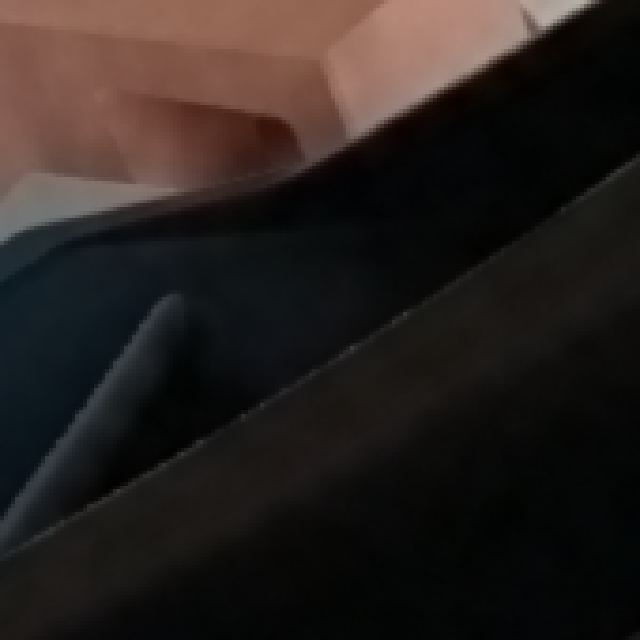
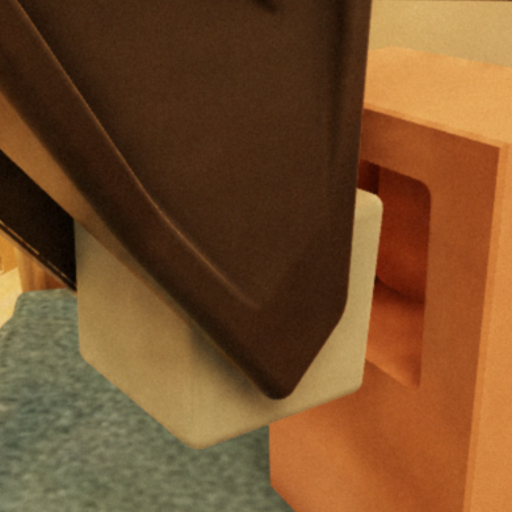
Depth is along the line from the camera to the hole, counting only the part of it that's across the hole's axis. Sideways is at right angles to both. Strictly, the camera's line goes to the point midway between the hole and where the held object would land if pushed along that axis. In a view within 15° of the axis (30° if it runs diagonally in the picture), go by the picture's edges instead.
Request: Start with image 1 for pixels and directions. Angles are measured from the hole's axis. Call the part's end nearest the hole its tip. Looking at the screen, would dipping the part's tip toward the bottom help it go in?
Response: Yes
